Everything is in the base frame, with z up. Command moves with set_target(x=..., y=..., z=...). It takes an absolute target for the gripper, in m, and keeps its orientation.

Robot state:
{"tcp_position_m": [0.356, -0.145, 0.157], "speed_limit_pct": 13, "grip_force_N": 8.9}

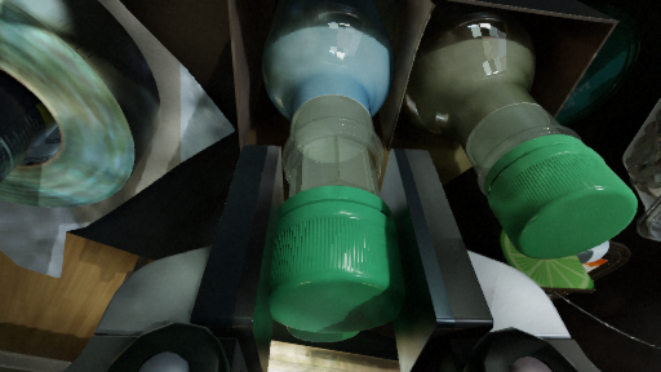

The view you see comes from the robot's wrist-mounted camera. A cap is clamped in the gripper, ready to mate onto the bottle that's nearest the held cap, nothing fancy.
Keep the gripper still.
set_target(x=0.356, y=-0.145, z=0.157)
